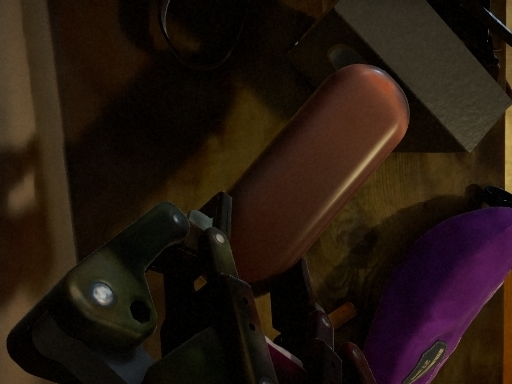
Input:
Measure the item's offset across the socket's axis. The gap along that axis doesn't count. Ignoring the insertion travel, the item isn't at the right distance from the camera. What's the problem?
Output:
It's too close to the camera.
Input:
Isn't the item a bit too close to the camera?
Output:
Yes
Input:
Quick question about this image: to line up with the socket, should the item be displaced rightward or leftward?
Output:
It should be displaced leftward.
